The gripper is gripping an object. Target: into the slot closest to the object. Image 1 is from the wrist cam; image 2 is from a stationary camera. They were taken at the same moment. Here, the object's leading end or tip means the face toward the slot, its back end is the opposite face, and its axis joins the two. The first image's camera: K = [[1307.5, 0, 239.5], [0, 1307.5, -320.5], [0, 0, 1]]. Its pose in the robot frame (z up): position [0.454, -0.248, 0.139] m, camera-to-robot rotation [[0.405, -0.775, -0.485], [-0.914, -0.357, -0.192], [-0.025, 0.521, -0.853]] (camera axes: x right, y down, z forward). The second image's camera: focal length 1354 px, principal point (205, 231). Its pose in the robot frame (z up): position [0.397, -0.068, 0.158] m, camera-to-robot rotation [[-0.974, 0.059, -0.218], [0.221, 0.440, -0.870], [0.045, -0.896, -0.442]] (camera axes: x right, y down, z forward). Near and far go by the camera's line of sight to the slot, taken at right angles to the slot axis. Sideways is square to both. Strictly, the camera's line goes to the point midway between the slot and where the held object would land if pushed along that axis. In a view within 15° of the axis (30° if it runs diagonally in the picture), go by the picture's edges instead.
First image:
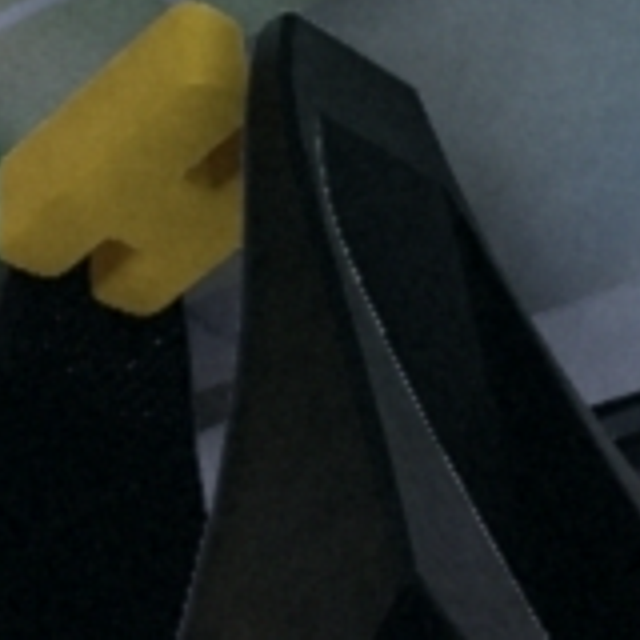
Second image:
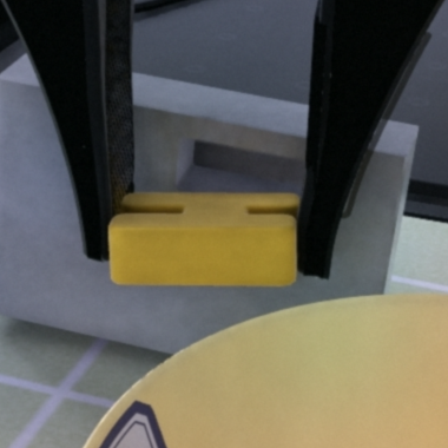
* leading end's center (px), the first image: (242, 199)
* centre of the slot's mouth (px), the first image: (291, 307)
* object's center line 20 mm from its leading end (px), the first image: (102, 134)
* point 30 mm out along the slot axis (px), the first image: (121, 170)
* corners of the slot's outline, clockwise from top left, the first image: (181, 304), (414, 211), (419, 310), (170, 401)
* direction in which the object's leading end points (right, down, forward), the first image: [0.73, 0.51, 0.45]
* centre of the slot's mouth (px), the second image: (260, 179)
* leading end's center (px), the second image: (213, 218)
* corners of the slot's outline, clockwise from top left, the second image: (179, 136), (349, 169), (340, 223), (174, 189)
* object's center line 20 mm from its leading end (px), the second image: (202, 253)
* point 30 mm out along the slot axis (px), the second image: (222, 242)
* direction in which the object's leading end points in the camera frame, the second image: [0.10, -0.31, 0.94]
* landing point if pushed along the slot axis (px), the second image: (233, 186)
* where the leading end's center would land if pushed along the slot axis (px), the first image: (328, 271)
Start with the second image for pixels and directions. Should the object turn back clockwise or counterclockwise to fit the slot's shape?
clockwise
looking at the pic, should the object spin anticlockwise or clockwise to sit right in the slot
clockwise
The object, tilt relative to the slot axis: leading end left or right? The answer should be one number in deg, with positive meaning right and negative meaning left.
-5
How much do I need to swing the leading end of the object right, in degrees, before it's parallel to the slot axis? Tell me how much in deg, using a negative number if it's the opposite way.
5
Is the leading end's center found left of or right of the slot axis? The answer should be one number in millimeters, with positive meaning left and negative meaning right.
3.9
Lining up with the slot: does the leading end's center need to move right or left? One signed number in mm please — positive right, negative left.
3.9
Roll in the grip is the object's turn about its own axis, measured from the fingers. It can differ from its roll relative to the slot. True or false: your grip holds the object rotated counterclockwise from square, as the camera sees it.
True
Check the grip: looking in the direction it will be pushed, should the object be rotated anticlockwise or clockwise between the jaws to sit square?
It should be rotated clockwise between the jaws.
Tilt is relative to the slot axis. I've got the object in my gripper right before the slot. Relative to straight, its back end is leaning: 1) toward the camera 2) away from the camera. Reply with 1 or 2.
1
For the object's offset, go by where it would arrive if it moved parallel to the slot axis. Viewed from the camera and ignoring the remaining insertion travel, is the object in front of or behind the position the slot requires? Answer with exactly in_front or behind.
behind
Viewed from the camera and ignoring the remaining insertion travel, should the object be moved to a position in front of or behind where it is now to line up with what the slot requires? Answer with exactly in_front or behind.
in_front
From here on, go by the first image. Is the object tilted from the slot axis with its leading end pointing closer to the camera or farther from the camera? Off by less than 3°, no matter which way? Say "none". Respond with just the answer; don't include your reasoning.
none
